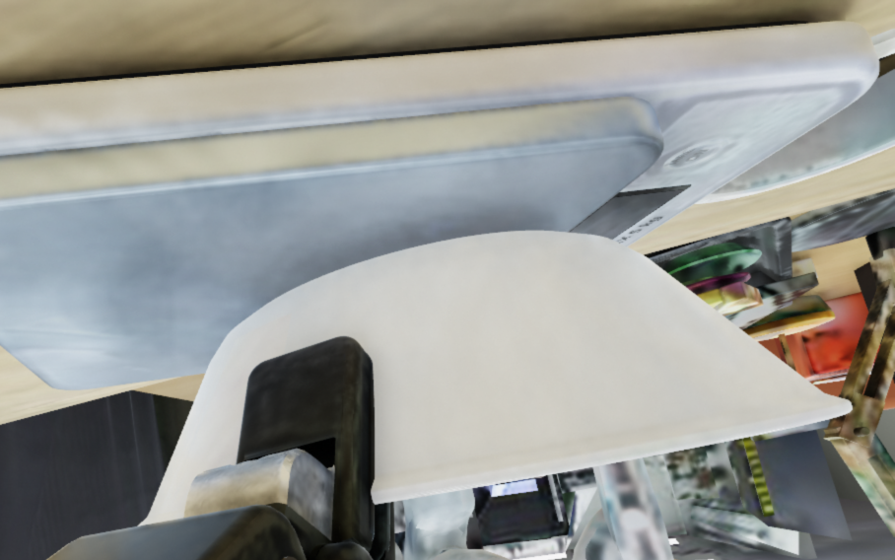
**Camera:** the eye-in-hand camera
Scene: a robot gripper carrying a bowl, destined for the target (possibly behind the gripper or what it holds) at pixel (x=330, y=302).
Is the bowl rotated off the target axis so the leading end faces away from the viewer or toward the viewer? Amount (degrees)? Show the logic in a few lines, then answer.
If it were straight, the bowl would be seen about 75° from end-on
It's seen about 76° from end-on
Its back end leans 76 - 75 = 1° away from the viewer, so its leading end points toward the viewer
Answer: 1° toward
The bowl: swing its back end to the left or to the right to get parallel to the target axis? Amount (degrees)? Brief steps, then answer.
Leading end at (406, 300)
30 mm back along its center line: (431, 409)
If it were straight, that would be at (430, 409)
The difference has a component of 0.6 px to the right
At about 3.94 px/mm, that's 0.6 / 3.94 = 0.2 mm
Its back end leans asin(0.2 / 30) = 0° that way
Answer: 0°
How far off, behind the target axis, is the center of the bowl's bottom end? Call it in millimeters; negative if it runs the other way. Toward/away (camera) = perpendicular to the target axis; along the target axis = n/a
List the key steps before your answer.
Leading end at (406, 300), target at (330, 302)
Gap along the axis ≈ 6.8 mm
Pushed straight on, it lands at (401, 277)
Its miss has a component of 8.7 px toward the viewer
Scale that way ≈ 1.06 px/mm
Offset = 8.7 / 1.06 = 8.2 mm
Answer: -8.2
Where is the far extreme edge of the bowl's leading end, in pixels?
(405, 335)
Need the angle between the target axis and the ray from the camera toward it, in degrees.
73
